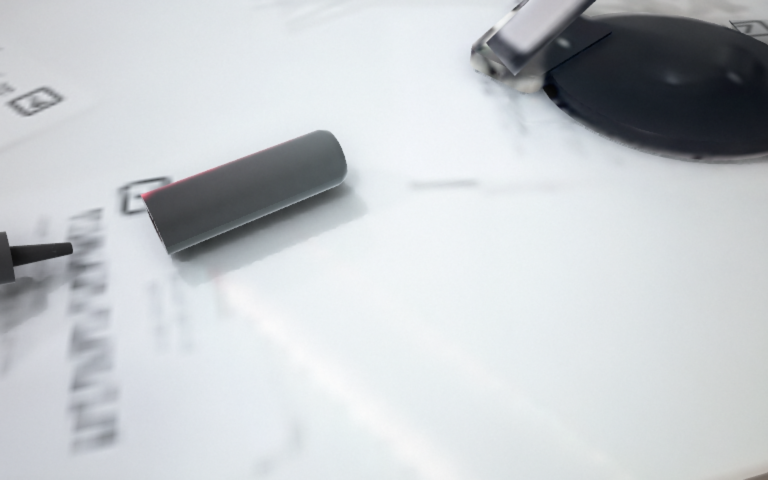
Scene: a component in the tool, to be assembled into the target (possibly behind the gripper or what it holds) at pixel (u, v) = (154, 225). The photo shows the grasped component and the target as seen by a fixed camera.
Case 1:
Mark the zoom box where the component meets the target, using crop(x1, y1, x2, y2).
crop(0, 100, 230, 330)
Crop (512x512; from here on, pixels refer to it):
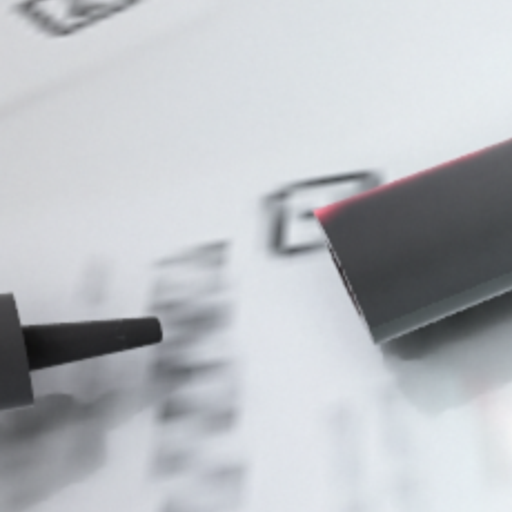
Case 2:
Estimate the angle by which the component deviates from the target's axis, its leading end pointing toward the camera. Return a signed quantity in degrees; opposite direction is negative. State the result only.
-12
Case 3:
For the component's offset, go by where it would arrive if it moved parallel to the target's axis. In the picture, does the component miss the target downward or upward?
It misses upward in the picture.
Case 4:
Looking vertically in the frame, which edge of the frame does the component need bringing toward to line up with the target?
The bottom edge
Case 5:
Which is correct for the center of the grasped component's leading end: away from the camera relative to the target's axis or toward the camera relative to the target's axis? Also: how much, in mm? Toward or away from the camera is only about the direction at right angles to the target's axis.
Hard to tell from this view: somewhere between 8.0 mm toward and 18.0 mm away. I'd look again from closer, or from another side.
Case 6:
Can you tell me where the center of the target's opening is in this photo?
[343, 278]
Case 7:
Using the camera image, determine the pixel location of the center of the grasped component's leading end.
[160, 329]
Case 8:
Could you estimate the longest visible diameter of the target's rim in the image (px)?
87
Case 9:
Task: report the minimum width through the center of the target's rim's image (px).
3
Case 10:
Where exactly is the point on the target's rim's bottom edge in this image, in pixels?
[362, 318]
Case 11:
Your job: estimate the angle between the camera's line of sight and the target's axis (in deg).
88
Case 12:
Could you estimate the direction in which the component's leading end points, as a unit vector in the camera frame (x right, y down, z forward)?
[0.80, -0.15, 0.58]
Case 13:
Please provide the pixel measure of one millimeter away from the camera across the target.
0.4
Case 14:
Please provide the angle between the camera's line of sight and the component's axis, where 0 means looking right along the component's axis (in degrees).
83
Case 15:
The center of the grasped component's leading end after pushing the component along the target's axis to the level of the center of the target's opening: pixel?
[333, 262]
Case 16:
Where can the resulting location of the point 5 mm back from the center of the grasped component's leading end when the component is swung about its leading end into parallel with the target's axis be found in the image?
[110, 348]
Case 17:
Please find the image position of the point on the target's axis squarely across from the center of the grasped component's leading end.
[160, 350]
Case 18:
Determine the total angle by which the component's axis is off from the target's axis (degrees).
19
